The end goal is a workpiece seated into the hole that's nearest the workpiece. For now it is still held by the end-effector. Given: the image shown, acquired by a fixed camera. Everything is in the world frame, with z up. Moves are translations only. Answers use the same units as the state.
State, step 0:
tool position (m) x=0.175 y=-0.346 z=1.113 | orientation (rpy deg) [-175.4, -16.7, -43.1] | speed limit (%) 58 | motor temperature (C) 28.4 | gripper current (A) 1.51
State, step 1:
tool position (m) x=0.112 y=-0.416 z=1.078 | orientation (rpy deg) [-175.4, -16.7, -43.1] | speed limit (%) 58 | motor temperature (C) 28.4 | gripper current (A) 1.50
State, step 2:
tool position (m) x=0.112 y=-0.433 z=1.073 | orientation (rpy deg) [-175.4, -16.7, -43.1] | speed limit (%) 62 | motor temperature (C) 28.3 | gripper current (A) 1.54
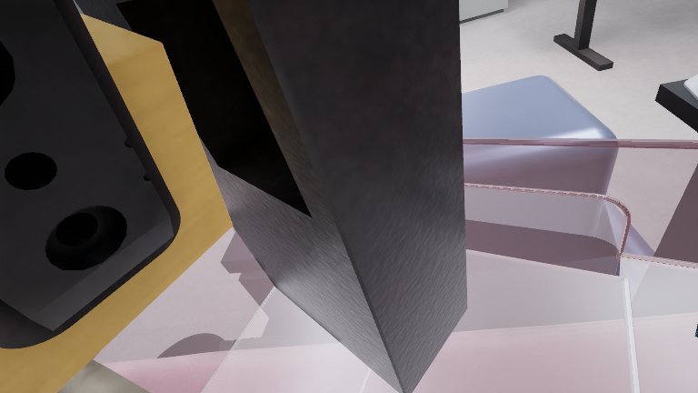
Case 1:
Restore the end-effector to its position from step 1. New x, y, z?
x=0.112 y=-0.416 z=1.078
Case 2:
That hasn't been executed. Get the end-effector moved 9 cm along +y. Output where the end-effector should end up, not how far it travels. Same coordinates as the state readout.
x=0.112 y=-0.343 z=1.073
